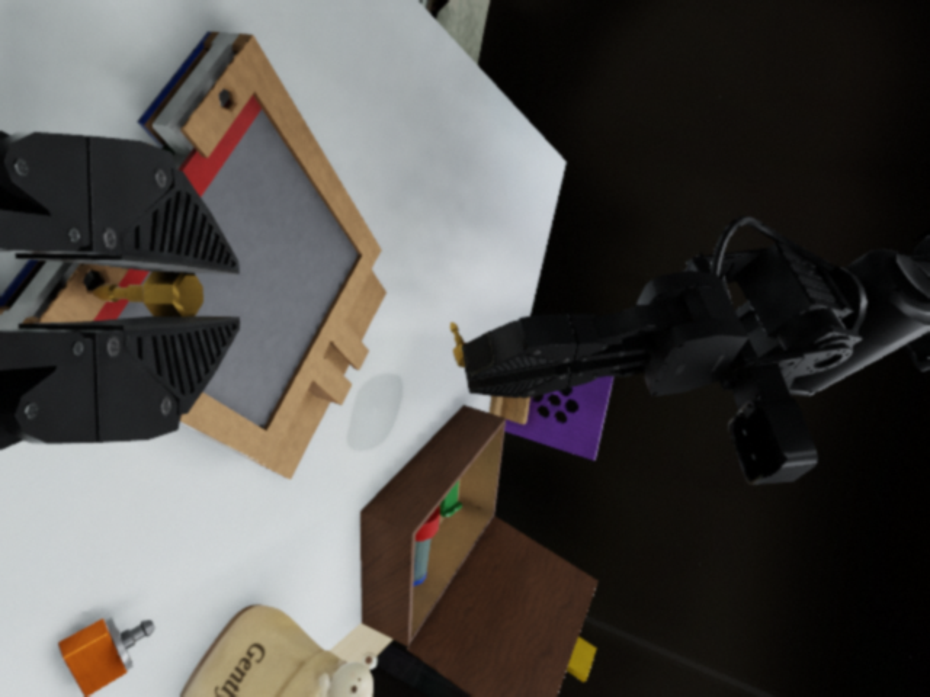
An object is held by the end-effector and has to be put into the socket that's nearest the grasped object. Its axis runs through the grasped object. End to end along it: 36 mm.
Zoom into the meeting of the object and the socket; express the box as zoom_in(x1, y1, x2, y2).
zoom_in(50, 190, 200, 340)
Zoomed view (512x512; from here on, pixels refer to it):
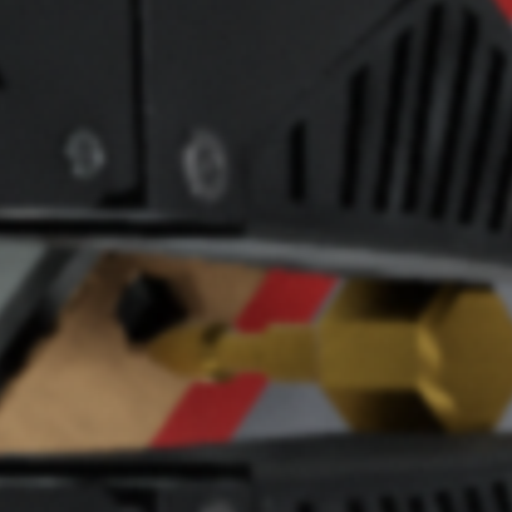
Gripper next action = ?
Swing the object's tail end 14° down in the image and 10° closer to the camera, pivoting on its leading end. Move the object 0.38 cm up in the image and 0.07 cm farther from the camera. Then slide it straight in.
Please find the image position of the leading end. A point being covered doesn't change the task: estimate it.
(154, 350)
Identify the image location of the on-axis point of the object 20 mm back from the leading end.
(331, 354)
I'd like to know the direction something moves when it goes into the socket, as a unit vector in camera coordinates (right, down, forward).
[-0.90, -0.25, 0.36]
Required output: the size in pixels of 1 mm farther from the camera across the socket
9.4
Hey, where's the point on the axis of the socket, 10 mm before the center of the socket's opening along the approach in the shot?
(225, 333)
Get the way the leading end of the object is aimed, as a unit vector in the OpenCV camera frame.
[-0.98, -0.03, 0.17]
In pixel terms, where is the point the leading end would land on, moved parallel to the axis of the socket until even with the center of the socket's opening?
(139, 345)
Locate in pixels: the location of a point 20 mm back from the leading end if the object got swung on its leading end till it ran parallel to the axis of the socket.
(291, 395)
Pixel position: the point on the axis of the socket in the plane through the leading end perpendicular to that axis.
(174, 316)
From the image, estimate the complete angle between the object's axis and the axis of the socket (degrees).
17
